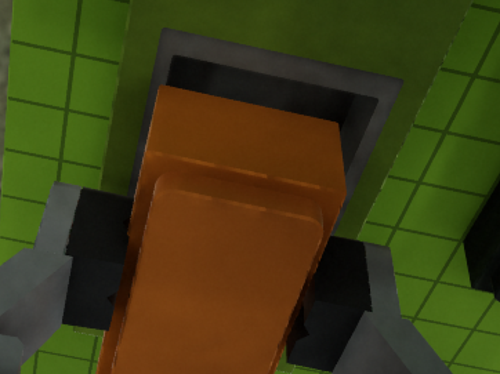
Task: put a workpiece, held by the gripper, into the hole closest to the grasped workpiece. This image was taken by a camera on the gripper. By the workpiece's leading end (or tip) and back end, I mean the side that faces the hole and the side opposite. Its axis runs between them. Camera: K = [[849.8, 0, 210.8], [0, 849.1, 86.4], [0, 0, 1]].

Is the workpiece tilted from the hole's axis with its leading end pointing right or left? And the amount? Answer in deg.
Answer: left, 1°

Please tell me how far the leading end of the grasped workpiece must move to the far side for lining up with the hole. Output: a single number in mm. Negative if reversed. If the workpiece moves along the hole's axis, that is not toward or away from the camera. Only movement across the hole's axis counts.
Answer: -2

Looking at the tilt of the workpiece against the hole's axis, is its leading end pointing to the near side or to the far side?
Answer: far side

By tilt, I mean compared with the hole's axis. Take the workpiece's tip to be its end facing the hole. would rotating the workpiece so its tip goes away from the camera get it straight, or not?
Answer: no

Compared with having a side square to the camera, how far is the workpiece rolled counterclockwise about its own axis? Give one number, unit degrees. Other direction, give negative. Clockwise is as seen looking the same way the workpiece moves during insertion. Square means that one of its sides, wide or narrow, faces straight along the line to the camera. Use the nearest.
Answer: -9
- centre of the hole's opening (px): (233,209)
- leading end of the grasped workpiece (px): (210,236)
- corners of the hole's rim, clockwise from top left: (172,54), (379,98), (279,326), (118,295)
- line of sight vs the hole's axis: 47°
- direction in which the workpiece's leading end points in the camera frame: [0.06, -0.54, 0.84]
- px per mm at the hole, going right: 5.1
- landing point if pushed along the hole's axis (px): (212,214)
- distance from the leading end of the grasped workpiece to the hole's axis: 4 mm
